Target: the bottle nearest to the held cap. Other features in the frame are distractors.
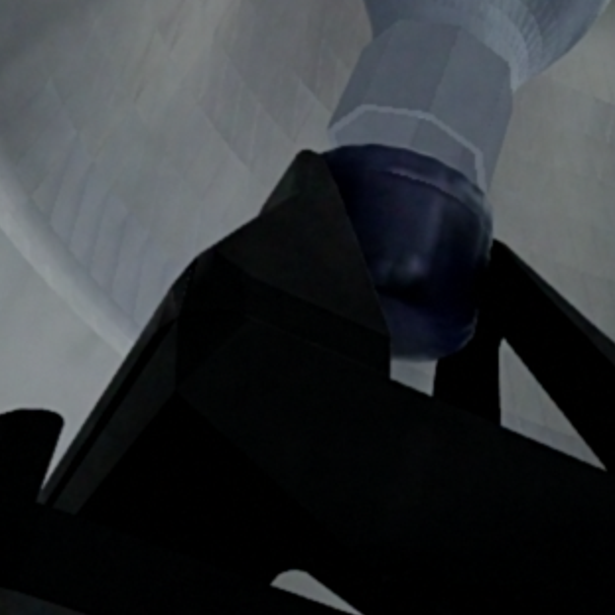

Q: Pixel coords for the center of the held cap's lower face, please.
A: [398, 193]
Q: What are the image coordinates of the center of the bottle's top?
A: [407, 162]
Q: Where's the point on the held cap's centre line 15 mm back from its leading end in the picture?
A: [378, 271]
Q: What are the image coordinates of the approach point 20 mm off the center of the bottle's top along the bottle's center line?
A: [371, 259]
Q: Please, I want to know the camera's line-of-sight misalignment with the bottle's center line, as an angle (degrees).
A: 54 degrees
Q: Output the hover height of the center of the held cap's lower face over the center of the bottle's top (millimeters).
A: 2.9 mm
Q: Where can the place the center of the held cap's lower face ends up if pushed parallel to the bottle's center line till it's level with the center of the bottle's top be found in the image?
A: [403, 180]
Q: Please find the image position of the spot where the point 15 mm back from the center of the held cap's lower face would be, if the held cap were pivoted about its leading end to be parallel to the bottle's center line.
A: [371, 266]
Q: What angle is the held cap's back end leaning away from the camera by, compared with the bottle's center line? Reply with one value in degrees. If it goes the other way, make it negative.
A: 4
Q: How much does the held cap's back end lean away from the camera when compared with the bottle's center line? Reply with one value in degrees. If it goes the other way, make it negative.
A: 4
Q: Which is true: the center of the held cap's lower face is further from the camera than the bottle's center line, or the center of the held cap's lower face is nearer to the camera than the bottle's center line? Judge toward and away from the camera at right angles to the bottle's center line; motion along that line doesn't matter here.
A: further
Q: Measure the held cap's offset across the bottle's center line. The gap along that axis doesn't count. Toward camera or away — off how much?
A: 5.4 mm away from the camera.
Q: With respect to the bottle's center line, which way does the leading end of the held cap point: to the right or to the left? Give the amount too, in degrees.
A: left, 5 degrees
